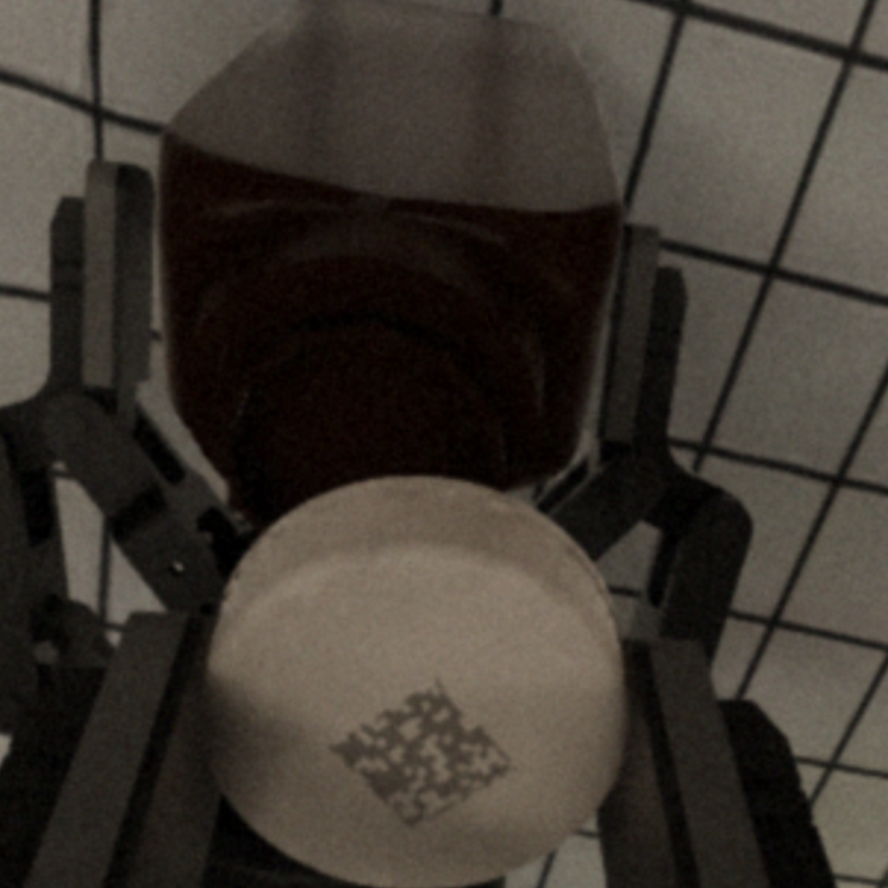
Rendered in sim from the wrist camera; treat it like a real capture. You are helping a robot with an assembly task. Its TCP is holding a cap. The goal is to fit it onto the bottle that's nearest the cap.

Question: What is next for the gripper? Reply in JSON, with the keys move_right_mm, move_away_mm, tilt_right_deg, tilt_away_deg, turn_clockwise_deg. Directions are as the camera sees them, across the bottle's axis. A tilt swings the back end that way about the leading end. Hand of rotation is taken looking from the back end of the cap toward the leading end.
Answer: {"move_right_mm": -8.5, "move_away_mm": -3.1, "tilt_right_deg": 0, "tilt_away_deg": 4, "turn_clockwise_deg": 0}
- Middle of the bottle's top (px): [362, 463]
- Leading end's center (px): [419, 659]
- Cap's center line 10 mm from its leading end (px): [416, 720]
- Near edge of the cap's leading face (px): [446, 476]
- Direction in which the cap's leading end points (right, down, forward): [-0.02, -0.55, 0.83]
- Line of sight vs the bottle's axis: 28°
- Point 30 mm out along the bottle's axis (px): [335, 611]
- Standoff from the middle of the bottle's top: 0.032 m
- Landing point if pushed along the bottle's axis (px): [431, 496]
